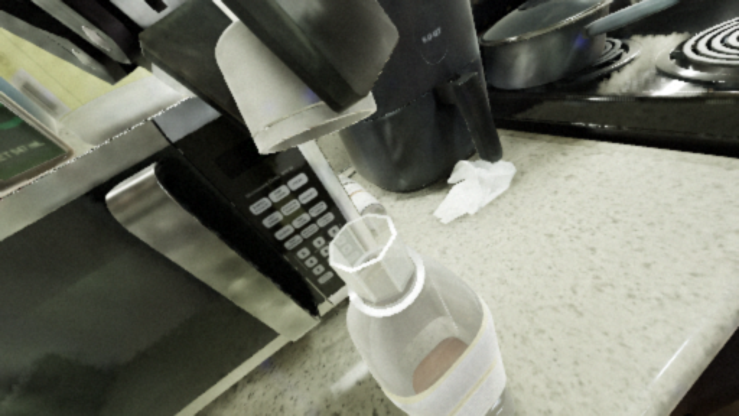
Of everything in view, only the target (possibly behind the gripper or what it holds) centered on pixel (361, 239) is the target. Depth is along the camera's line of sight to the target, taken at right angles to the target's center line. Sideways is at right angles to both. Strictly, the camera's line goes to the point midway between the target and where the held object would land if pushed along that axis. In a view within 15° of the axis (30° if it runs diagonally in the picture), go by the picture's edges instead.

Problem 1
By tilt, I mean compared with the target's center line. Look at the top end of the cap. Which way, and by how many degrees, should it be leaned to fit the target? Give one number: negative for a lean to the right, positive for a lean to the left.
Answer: +7°
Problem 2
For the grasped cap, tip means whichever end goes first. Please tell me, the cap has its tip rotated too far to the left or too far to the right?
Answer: Too far to the left.
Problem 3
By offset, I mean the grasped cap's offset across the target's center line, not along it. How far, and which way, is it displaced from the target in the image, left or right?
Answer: 6.4 mm right
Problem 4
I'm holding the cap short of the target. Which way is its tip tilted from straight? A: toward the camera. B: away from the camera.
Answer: A
